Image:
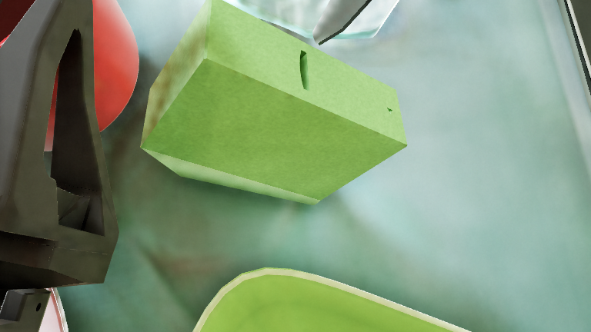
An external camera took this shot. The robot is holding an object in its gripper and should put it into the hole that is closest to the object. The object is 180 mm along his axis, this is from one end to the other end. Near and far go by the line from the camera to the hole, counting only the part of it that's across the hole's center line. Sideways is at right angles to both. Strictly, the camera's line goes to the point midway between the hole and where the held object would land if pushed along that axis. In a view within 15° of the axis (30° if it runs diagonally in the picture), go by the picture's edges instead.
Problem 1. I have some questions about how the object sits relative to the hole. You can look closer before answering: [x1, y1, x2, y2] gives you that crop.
[240, 0, 380, 140]
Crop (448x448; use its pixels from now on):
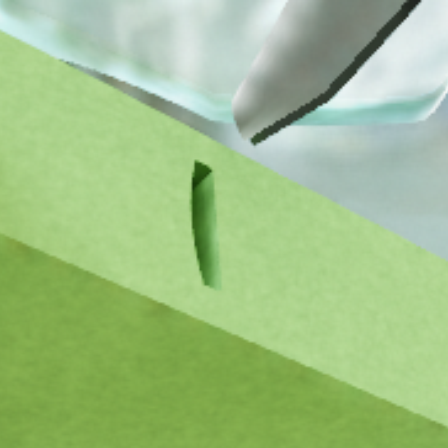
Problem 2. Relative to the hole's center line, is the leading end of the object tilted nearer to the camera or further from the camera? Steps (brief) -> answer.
Leading end at [240, 121]
10 mm back along its center line: [318, 32]
If it were straight, that would be at [316, 41]
The difference has a component of 8.5 px further from the camera
At about 5.75 px/mm, that's 8.5 / 5.75 = 1.5 mm
Its rear end leans asin(1.5 / 10) = 9° that way, so its leading end points nearer to the camera
=> Nearer
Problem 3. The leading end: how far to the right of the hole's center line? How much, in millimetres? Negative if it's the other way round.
-4.0
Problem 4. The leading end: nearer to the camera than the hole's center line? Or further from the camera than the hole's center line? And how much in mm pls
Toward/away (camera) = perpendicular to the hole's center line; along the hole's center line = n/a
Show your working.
Leading end at [240, 121], hole at [204, 222]
Gap along the axis ≈ 13.5 mm
Pushed straight in, it lands at [150, 215]
Its miss has a component of 33.1 px nearer to the camera
Scale that way ≈ 6.21 px/mm
Offset = 33.1 / 6.21 = 5.3 mm
=> Nearer, 5.3 mm
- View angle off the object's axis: 68°
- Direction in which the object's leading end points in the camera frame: [-0.60, 0.55, 0.58]
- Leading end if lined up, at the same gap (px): [294, 132]
